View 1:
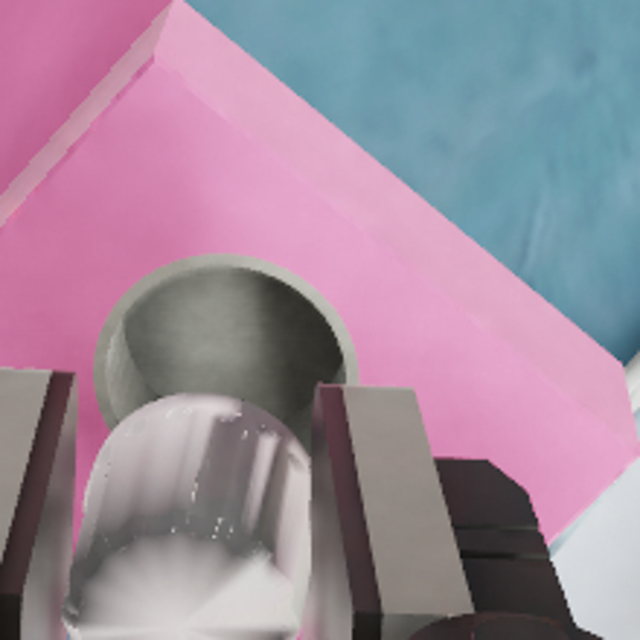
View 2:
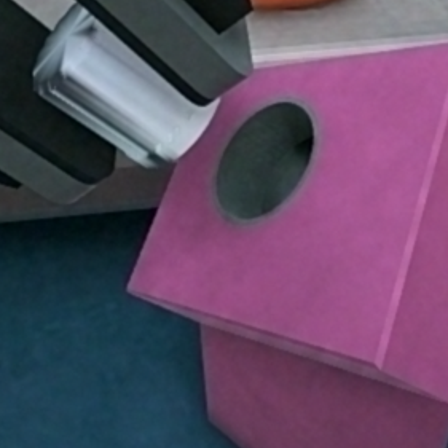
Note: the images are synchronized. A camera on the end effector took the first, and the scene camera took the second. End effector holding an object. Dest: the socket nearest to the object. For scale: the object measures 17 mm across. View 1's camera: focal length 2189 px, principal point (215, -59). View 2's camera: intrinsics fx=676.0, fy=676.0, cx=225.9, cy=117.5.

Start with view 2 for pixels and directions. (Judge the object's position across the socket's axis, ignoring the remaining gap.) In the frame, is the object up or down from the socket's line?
It's down from the line in the frame.
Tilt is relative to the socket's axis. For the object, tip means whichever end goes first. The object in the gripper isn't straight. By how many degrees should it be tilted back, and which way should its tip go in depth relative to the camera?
3°, tip away from the camera
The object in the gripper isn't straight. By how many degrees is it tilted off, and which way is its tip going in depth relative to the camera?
3°, tip toward the camera
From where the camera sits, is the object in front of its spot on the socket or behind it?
in front
